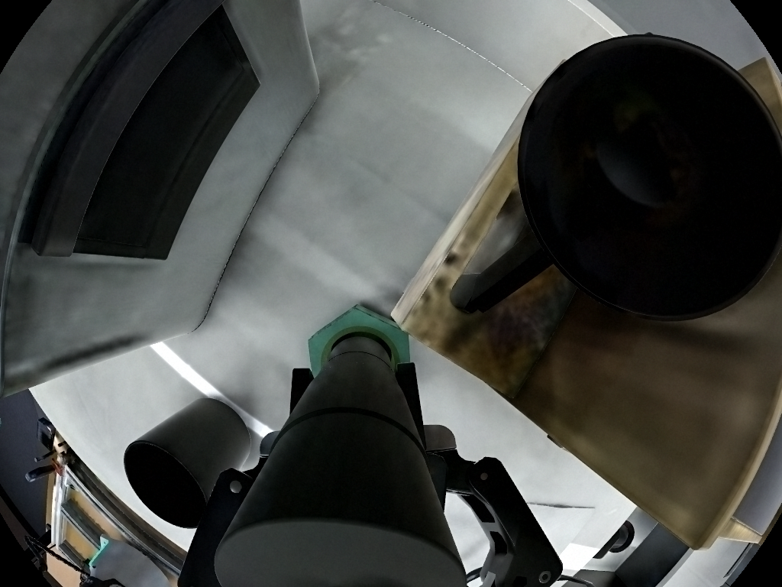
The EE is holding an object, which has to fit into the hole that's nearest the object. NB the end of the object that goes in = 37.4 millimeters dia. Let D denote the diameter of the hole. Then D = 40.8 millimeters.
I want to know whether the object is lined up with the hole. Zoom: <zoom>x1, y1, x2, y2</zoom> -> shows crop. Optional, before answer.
<zoom>210, 260, 500, 550</zoom>
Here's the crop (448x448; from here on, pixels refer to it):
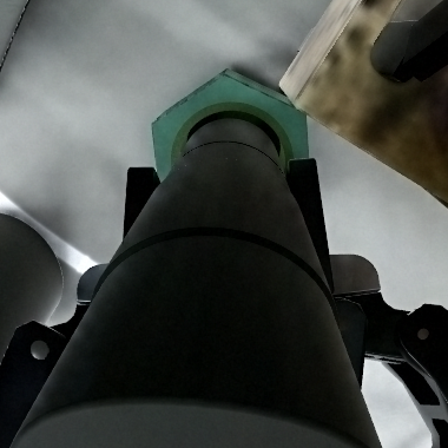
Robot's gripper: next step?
It's lined up and straight, so push it straight in.
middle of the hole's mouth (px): [232, 162]
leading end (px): [230, 166]
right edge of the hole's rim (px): [284, 167]
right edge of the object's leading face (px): [279, 170]
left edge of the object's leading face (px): [181, 161]
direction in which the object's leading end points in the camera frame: [-0.08, 0.00, 1.00]
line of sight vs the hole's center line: 15 degrees
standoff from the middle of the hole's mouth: 2 mm
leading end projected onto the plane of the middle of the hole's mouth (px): [230, 165]
